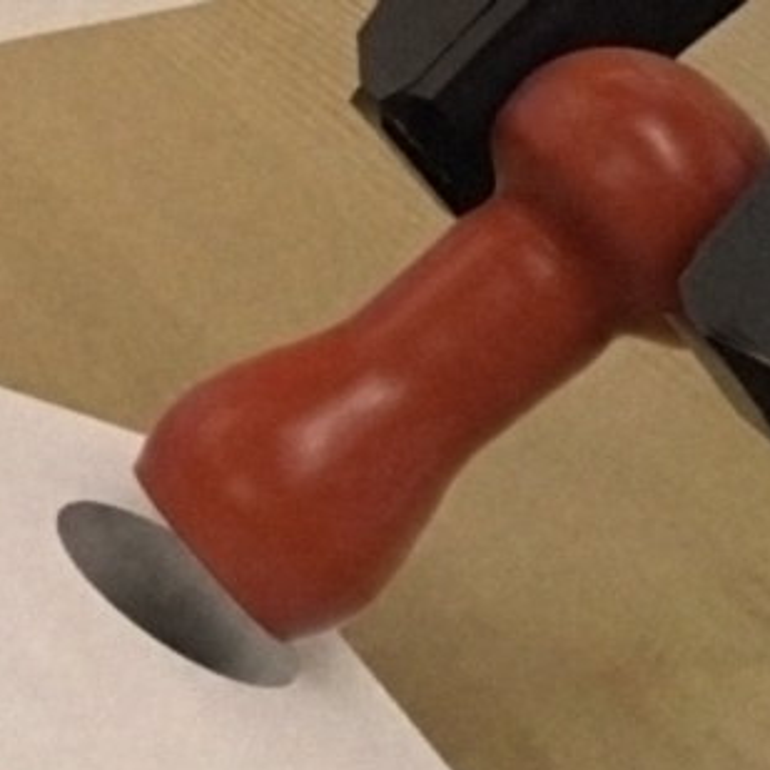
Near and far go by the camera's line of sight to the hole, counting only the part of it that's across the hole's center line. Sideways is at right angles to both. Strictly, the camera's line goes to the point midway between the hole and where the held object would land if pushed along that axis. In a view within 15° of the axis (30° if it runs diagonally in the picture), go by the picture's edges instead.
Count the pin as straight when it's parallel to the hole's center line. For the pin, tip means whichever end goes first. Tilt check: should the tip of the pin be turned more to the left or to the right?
right
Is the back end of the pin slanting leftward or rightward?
It slants rightward.
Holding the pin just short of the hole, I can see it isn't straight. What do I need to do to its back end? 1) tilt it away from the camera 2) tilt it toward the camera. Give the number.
2
